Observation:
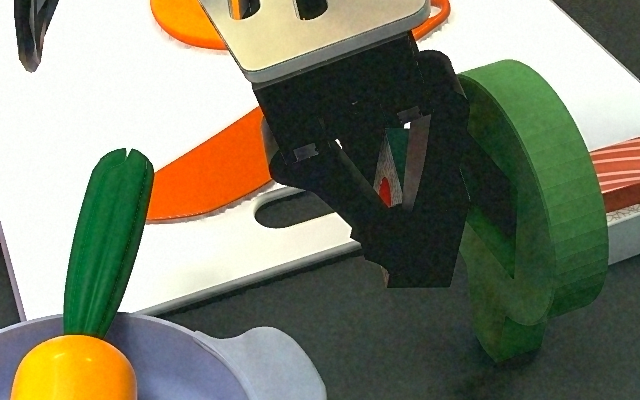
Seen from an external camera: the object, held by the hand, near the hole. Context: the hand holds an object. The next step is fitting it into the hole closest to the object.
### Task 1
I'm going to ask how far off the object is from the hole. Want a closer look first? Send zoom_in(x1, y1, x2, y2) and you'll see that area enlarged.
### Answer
zoom_in(340, 70, 640, 370)
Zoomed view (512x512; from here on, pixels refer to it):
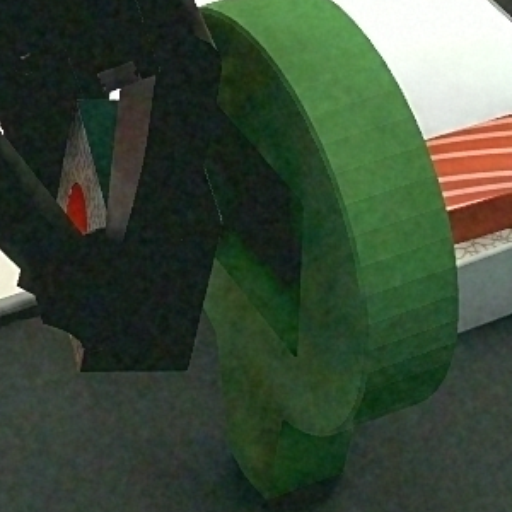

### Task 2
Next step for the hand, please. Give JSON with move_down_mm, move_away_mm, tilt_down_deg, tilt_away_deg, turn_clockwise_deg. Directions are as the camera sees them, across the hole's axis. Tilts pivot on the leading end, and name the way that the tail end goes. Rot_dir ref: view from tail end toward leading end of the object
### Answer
{"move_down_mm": 1.8, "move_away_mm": -2.8, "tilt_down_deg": 18, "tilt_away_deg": -4, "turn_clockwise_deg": -2}

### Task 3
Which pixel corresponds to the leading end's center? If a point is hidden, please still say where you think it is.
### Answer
(185, 235)

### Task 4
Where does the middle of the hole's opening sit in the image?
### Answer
(250, 224)

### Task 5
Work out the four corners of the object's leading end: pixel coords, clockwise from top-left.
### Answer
(182, 97), (224, 222), (188, 375), (151, 246)

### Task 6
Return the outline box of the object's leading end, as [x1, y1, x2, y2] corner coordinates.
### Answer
[151, 97, 224, 375]

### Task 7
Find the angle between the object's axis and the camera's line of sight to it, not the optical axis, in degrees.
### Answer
74.8

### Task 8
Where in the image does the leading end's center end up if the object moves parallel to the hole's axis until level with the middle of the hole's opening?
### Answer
(241, 216)

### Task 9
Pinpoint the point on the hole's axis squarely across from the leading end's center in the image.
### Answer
(193, 242)
